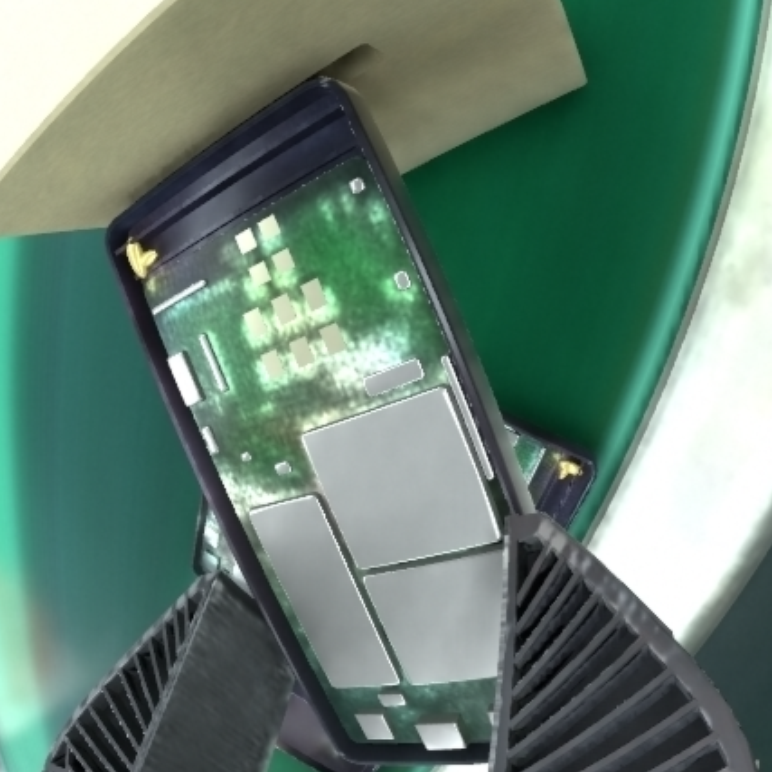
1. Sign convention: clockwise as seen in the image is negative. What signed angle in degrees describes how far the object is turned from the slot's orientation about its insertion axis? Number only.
-2

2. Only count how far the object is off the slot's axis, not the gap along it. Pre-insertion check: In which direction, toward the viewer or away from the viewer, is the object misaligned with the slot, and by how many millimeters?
Toward the viewer, 4 mm

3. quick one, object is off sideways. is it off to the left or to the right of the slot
to the left

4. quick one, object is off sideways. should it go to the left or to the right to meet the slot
to the right

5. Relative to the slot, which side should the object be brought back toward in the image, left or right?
Right
